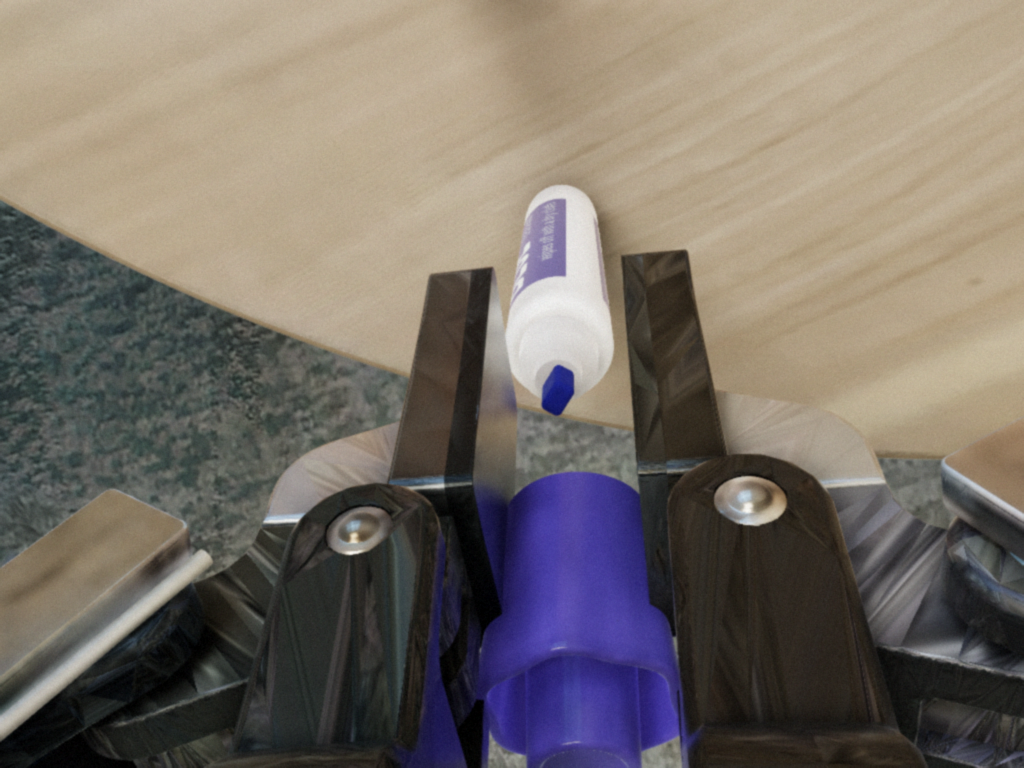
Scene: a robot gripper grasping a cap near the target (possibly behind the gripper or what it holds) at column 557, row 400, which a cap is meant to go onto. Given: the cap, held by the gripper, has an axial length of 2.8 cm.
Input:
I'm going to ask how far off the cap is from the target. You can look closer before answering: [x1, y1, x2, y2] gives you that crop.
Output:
[360, 278, 850, 768]
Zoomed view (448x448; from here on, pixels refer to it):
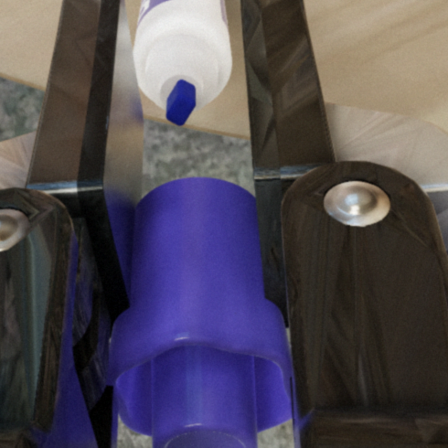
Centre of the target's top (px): (180, 112)
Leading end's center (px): (198, 222)
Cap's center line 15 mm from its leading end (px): (201, 331)
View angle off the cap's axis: 48 degrees
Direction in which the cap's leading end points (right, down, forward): [0.03, -0.65, 0.76]
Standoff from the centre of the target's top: 32.4 mm
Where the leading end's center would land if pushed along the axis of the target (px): (196, 112)
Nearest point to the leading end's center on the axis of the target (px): (178, 222)
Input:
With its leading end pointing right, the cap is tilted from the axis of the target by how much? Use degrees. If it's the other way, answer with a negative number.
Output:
-1
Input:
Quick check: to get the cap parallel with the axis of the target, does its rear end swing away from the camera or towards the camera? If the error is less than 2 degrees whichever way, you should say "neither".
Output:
Towards
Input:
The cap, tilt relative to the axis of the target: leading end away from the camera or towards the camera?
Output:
Towards
